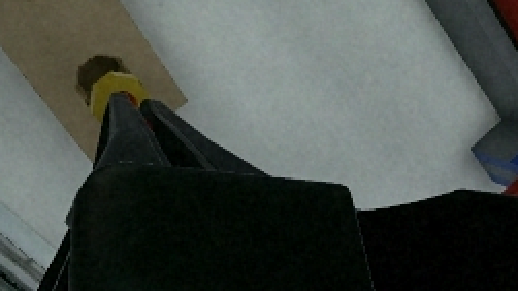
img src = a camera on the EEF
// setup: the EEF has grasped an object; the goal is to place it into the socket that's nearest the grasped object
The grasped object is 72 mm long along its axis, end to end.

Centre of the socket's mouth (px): [103, 81]
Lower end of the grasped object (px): [111, 91]
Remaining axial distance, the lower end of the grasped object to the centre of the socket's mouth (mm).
Hard to tell when looking along the axis: about 10 to 33 mm. A side view would settle it.
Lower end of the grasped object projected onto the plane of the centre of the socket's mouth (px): [106, 84]
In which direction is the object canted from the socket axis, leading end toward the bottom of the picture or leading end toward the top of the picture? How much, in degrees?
Hard to tell from this view: probably between 14° up and 61° down. A closer look or another angle would help.
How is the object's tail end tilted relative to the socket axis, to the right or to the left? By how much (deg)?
Unclear from this view: somewhere between 35° left and 40° right. I'd look again from closer, or from another side.
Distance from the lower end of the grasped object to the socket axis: 2.0 mm
